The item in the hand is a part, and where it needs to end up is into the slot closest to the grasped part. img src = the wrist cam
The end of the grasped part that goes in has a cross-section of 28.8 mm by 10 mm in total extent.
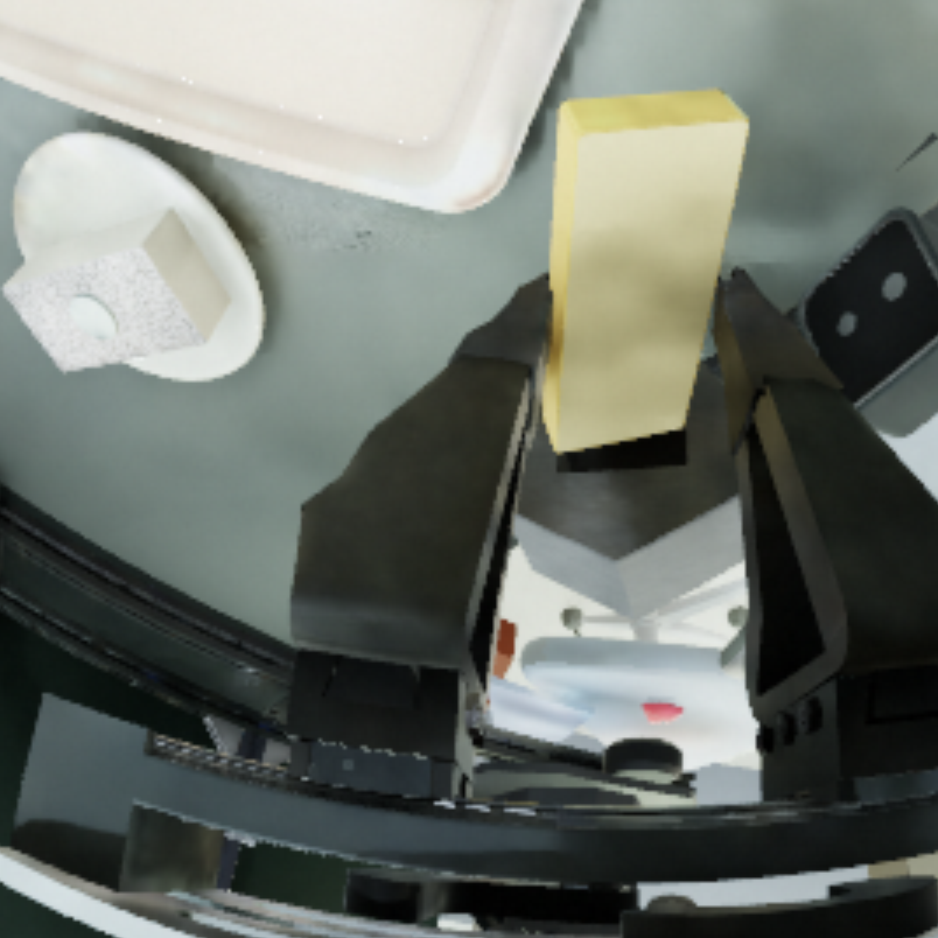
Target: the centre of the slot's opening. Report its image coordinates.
[621, 451]
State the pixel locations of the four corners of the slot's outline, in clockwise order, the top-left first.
[560, 437], [686, 428], [687, 465], [555, 473]
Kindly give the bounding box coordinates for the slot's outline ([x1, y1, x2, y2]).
[555, 428, 687, 473]
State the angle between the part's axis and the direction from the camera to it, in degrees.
39°
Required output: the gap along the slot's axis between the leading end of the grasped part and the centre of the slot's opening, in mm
13 mm
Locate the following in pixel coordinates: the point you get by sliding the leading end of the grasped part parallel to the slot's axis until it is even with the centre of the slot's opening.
[622, 460]
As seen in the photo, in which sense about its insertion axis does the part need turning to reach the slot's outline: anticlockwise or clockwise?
clockwise
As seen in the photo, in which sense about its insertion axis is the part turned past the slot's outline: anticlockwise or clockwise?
anticlockwise
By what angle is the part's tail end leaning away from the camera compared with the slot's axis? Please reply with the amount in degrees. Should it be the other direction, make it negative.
-5
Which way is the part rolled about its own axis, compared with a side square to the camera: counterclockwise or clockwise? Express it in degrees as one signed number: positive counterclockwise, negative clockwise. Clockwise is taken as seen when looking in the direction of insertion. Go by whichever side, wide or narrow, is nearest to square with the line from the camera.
24
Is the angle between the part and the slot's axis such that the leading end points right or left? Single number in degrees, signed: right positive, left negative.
-14
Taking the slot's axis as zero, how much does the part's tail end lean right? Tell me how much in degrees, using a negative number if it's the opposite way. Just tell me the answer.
14
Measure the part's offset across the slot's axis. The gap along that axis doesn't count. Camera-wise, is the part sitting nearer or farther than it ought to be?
nearer
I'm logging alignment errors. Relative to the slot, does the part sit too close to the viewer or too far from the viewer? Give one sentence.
It sits too close to the viewer.
